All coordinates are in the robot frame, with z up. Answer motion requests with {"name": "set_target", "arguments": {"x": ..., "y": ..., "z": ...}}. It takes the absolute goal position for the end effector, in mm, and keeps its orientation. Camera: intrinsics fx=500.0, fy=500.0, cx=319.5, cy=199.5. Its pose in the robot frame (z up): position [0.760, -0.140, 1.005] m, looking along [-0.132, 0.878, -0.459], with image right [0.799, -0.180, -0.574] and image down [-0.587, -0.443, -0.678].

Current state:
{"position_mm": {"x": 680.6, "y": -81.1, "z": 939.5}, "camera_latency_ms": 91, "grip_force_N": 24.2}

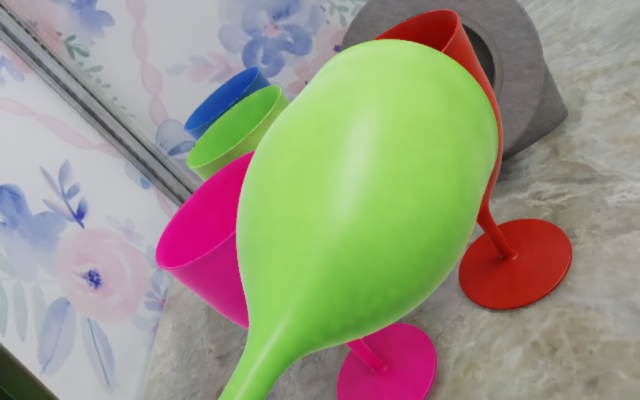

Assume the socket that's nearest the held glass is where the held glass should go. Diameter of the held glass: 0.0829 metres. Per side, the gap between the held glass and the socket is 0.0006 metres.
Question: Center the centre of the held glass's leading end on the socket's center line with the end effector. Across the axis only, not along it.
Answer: {"name": "set_target", "arguments": {"x": 685.3, "y": -81.8, "z": 941.7}}

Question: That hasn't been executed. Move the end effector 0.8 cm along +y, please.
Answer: {"name": "set_target", "arguments": {"x": 680.6, "y": -73.1, "z": 939.5}}
